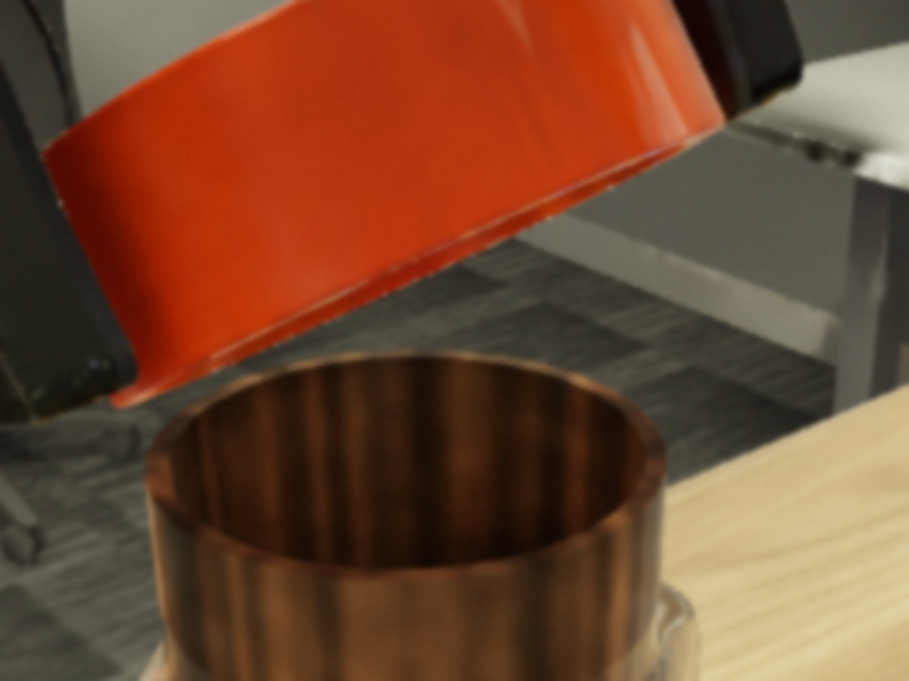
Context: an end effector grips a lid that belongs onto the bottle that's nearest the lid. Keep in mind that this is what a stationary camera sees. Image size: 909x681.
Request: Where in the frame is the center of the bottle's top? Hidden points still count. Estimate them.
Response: (406, 451)
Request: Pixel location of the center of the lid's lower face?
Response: (421, 269)
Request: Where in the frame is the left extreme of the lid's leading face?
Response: (118, 409)
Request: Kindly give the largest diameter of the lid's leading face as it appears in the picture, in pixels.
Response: 672
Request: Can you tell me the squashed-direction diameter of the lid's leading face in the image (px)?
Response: 21
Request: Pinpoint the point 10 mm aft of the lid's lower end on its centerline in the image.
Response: (356, 129)
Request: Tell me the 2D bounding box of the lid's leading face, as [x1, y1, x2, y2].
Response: [116, 124, 725, 408]
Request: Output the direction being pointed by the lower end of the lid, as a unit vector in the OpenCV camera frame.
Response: [0.42, 0.89, 0.17]
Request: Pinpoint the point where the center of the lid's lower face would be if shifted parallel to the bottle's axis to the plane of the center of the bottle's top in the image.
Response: (427, 463)
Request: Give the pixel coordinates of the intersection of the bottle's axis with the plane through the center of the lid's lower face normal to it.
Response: (398, 259)
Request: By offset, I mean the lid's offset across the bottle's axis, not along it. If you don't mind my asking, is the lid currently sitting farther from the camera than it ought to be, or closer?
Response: closer
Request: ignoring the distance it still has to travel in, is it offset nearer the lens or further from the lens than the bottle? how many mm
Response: nearer the lens, 2.0 mm
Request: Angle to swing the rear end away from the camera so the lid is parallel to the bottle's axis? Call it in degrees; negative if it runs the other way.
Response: -23
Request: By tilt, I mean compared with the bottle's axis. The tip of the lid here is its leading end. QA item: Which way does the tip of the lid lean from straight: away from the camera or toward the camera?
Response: The tip leans 23° toward the camera.
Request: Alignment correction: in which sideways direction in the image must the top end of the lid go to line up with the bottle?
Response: Right
